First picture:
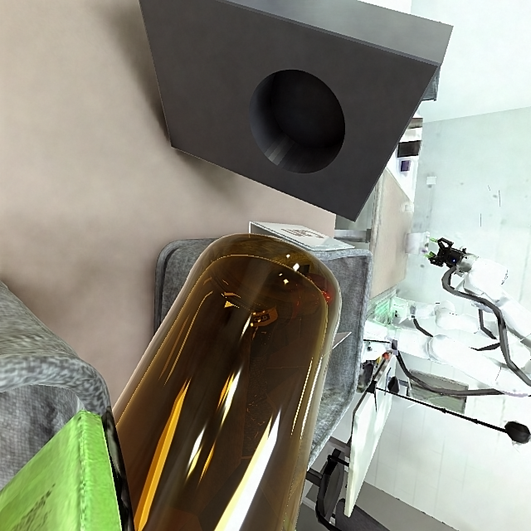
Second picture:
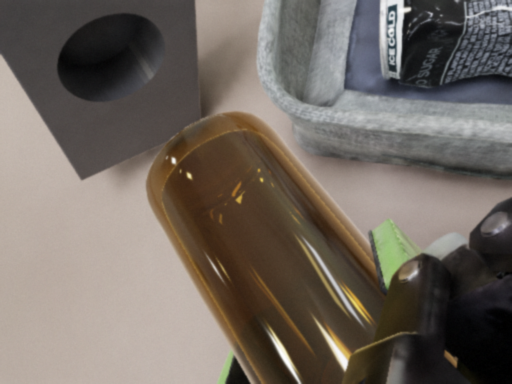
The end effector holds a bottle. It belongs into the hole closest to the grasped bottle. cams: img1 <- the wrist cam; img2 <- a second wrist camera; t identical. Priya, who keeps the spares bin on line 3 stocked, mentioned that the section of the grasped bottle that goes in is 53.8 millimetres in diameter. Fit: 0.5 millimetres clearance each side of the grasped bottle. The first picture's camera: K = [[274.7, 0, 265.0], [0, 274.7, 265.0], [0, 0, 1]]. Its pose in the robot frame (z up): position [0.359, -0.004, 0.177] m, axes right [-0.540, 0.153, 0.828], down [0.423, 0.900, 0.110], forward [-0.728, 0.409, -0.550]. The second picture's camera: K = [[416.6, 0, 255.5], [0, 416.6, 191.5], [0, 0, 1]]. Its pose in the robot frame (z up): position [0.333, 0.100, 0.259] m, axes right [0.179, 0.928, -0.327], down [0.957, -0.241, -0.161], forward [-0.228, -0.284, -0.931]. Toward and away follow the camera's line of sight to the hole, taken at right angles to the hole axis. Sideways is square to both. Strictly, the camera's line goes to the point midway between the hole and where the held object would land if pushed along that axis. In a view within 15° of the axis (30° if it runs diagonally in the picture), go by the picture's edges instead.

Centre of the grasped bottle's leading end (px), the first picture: [273, 274]
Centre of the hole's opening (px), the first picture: [294, 128]
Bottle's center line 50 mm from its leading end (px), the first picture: [218, 418]
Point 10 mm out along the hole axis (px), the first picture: [286, 137]
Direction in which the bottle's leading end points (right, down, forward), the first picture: [0.33, -0.79, 0.52]
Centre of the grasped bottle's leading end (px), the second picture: [205, 159]
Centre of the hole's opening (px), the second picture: [114, 61]
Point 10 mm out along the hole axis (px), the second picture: [123, 75]
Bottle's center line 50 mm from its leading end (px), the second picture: [282, 268]
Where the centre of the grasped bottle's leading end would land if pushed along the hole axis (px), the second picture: [111, 12]
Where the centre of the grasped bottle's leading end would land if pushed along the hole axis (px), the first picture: [340, 154]
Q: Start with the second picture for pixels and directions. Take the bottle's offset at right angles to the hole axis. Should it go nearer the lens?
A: No
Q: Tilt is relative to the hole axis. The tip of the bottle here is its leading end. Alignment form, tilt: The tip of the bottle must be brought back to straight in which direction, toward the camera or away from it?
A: The tip must be brought back 7° toward the camera.
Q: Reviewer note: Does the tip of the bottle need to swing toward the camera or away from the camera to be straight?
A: The tip needs to swing 7° toward the camera.
